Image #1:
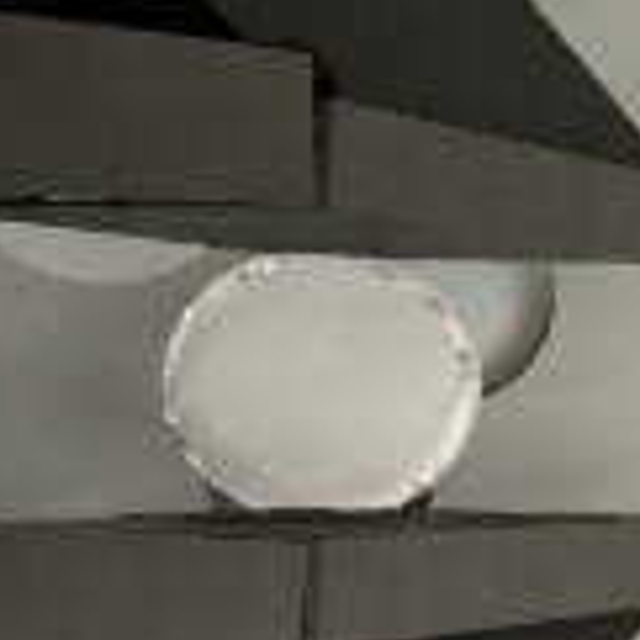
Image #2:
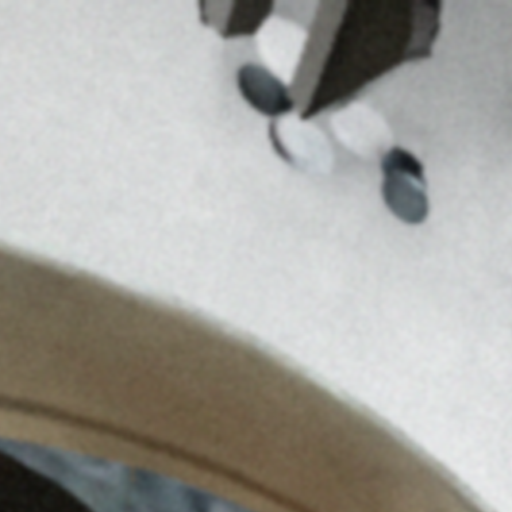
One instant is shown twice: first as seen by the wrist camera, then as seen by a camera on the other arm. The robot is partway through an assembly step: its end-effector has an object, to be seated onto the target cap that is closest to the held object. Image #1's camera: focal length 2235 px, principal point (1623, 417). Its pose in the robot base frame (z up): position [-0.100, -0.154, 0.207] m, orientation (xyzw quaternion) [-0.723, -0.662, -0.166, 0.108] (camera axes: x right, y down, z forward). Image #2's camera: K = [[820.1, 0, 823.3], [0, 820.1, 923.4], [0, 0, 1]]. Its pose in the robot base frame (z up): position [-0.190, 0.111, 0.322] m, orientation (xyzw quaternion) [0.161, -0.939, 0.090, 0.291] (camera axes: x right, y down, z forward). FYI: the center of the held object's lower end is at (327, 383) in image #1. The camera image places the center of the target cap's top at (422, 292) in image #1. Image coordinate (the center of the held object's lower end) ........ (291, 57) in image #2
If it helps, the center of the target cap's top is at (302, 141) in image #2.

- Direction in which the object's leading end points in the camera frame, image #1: [-0.47, -0.04, 0.88]
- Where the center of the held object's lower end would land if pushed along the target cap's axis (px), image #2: (288, 118)
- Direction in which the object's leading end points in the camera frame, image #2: [-0.56, -0.02, 0.83]
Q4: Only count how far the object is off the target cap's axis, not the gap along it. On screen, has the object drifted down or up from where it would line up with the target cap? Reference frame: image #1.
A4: Down
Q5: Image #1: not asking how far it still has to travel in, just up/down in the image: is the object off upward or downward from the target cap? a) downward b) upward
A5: a
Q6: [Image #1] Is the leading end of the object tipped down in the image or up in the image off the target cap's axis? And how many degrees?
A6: 1 degree down
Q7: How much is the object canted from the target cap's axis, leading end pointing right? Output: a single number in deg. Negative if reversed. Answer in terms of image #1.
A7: -6
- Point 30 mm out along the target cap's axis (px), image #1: (372, 298)
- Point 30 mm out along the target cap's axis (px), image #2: (307, 61)
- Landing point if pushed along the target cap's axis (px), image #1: (370, 369)
